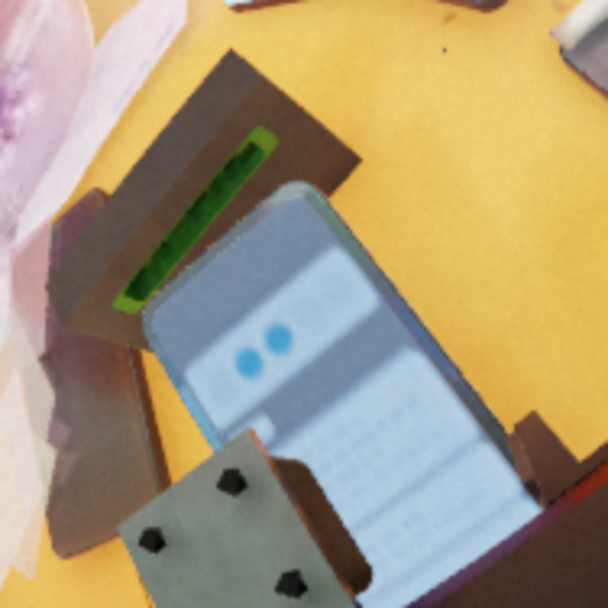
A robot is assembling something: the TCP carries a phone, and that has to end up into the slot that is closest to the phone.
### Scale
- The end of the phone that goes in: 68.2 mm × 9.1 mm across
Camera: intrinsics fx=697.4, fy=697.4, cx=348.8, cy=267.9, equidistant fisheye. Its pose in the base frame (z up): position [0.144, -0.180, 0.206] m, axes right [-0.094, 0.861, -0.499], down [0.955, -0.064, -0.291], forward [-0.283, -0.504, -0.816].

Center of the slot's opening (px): (192, 224)
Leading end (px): (219, 246)
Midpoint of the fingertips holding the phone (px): (428, 555)
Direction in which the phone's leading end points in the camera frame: [-0.56, -0.75, 0.35]
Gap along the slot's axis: 30.3 mm
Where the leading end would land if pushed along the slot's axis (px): (178, 191)
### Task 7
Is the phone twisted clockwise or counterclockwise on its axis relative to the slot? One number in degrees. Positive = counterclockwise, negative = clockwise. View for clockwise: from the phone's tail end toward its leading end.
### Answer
-6
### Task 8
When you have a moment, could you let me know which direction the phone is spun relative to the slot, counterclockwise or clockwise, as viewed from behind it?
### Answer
Clockwise
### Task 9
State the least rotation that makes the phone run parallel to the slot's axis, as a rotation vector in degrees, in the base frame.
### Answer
[9, -8, 7]
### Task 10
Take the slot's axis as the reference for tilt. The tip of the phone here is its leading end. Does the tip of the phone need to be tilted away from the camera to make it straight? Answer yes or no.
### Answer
yes
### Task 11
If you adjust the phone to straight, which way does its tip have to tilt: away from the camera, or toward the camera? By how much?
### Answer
Away from the camera, 14 degrees
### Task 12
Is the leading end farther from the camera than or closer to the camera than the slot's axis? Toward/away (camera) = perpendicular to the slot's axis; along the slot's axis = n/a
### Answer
Closer
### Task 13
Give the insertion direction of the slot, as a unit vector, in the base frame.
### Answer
[-0.69, -0.72, 0.00]
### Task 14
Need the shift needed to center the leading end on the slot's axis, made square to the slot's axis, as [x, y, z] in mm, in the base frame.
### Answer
[5.8, -5.5, -14.4]
